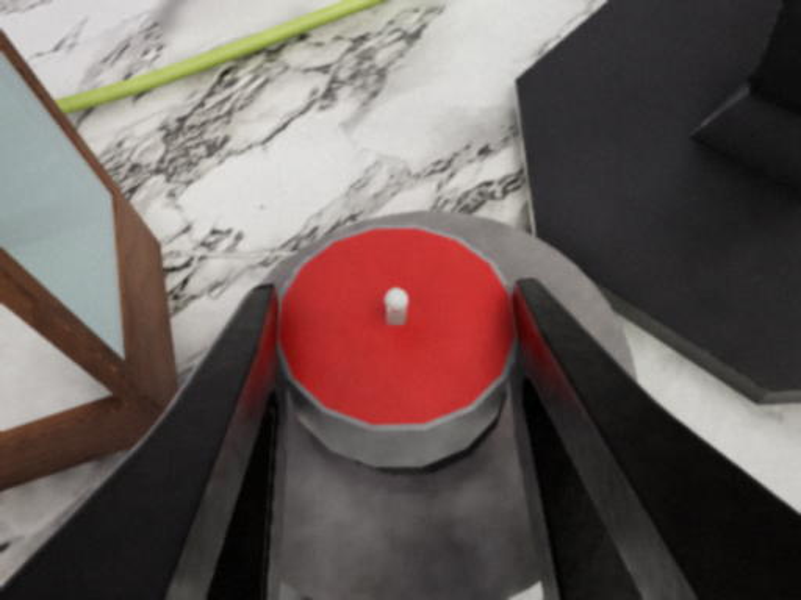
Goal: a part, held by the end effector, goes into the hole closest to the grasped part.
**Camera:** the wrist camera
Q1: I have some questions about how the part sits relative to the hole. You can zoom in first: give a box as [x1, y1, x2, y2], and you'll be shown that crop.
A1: [210, 140, 670, 600]
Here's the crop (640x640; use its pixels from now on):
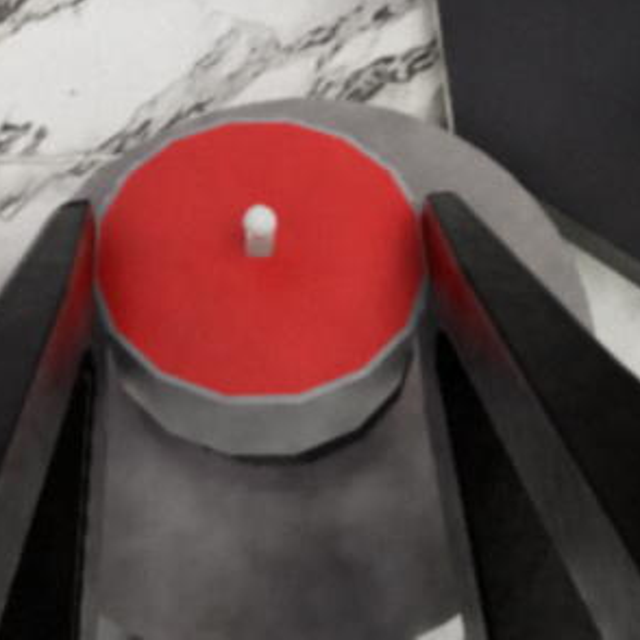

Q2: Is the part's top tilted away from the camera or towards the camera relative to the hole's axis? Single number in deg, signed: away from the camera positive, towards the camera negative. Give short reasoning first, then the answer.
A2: Leading end at (260, 307)
20 mm back along its center line: (259, 214)
If it were straight, that would be at (234, 223)
The difference has a component of 2.6 px away from the camera
At about 7.91 px/mm, that's 2.6 / 7.91 = 0.3 mm
Its top leans asin(0.3 / 20) = 1° that way, so its leading end points towards the camera
Final answer: 1

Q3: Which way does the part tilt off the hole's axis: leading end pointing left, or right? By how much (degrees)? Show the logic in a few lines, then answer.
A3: Leading end at (260, 307)
20 mm back along its center line: (259, 214)
If it were straight, that would be at (234, 223)
The difference has a component of 26.9 px right
At about 9.45 px/mm, that's 26.9 / 9.45 = 2.8 mm
Its top leans asin(2.8 / 20) = 8° that way, so its leading end points left
Final answer: Left, 8°

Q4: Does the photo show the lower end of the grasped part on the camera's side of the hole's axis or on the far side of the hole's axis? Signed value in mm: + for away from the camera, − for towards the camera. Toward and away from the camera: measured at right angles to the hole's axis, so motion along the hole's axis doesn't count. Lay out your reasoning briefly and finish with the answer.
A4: Leading end at (260, 307), hole at (279, 333)
Gap along the axis ≈ 22.0 mm
Pushed straight in, it lands at (282, 375)
Its miss has a component of 41.2 px towards the camera
Scale that way ≈ 6.31 px/mm
Offset = 41.2 / 6.31 = 6.5 mm
Final answer: -6.5
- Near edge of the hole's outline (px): (318, 461)
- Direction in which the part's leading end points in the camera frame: [0.00, 0.57, 0.82]
